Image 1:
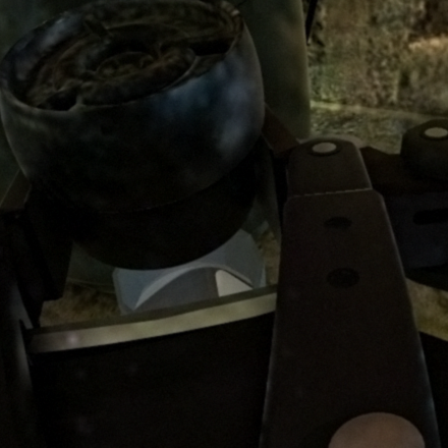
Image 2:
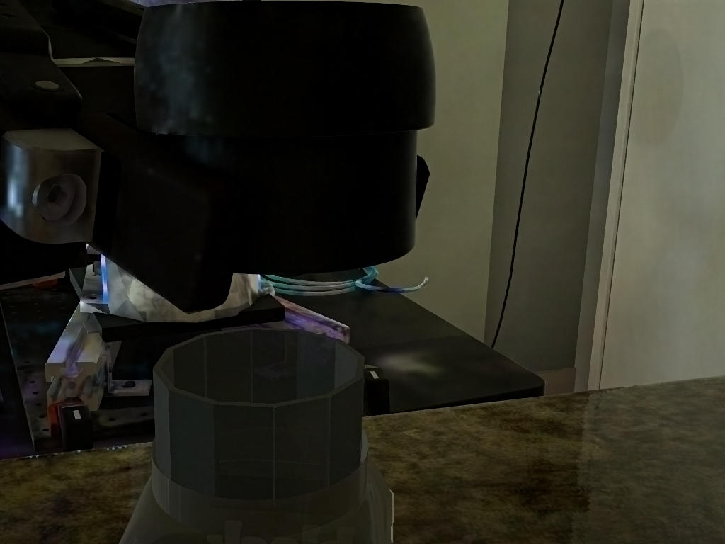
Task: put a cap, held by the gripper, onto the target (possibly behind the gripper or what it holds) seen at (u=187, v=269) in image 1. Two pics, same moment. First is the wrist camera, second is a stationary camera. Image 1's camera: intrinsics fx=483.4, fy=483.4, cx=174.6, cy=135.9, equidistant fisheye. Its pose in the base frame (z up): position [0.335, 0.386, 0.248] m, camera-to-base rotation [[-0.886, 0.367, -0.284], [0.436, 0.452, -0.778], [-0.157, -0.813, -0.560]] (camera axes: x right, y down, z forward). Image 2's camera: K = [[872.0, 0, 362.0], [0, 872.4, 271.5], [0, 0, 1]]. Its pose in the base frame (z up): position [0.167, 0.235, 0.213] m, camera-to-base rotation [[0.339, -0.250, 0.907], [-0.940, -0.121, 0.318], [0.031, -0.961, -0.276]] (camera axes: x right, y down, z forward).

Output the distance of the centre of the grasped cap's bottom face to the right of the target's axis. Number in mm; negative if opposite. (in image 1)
-2.7
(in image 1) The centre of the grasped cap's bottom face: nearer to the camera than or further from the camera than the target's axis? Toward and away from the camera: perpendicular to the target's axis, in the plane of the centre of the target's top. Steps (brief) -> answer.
Image 1: bottom at (159, 194), target at (187, 269)
Image 2: bottom at (290, 246), target at (261, 362)
Let g be the gap along the axis, d the offset away from image 1's camera, and s the offset to the right in image 1
s ≈ -2.7 mm
In image 1 it looks 18.9 mm out along the axis: 0.65 g + 0.76 d + 0.01 s = 18.9
In image 2 it looks 21.5 mm out along the axis: 0.93 g - 0.26 d - 0.27 s = 21.5
Solving: g = 23.6 mm, d = 4.7 mm
Final answer: further
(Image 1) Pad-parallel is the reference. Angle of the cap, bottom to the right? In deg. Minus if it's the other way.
0
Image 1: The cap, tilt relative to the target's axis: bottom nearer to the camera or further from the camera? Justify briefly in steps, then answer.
If it were straight, the cap would be seen about 50° from end-on
It's seen about 46° from end-on
Its back end leans 50 - 46 = 4° nearer to the camera, so its bottom points further from the camera
Final answer: further
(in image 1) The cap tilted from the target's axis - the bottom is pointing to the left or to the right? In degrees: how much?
1° right
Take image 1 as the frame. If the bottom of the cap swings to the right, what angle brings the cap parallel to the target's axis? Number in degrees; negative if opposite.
-1
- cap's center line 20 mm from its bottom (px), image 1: (141, 129)
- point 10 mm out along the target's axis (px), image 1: (181, 244)
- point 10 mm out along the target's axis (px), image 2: (261, 314)
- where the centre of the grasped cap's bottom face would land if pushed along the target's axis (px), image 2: (289, 364)
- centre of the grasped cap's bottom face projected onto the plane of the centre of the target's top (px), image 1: (174, 258)
